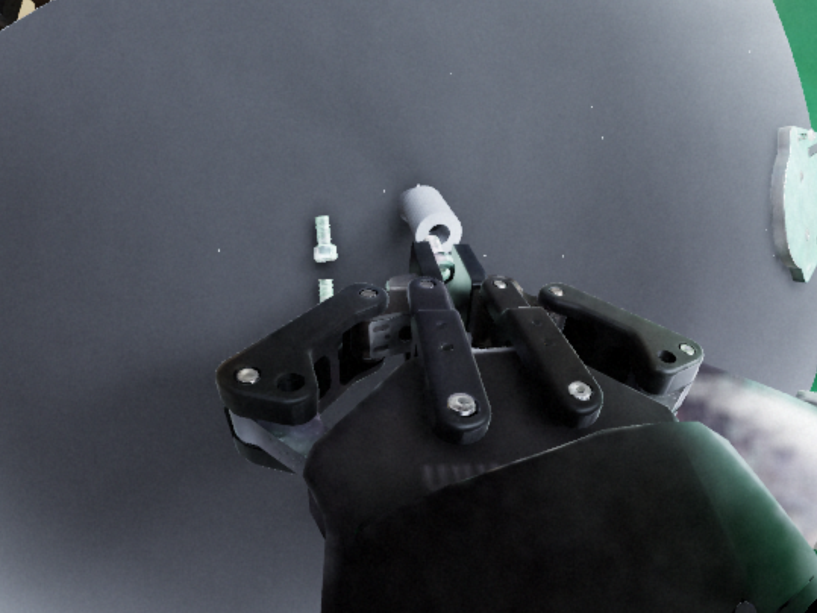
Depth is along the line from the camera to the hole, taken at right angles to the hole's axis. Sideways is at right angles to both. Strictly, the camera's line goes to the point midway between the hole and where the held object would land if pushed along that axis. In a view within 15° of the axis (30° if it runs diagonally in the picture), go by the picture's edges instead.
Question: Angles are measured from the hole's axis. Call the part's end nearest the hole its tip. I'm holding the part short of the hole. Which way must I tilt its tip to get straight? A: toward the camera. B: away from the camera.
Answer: B

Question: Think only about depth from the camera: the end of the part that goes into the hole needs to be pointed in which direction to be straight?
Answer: Away from the camera

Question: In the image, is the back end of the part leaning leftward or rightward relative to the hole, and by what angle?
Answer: Leftward, 4°

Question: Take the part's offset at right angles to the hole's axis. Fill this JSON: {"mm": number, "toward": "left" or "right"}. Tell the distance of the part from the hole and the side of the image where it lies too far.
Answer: {"mm": 4.9, "toward": "left"}

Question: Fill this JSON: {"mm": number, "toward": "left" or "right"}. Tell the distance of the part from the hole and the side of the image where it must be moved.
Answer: {"mm": 4.9, "toward": "right"}

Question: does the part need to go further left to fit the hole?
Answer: no
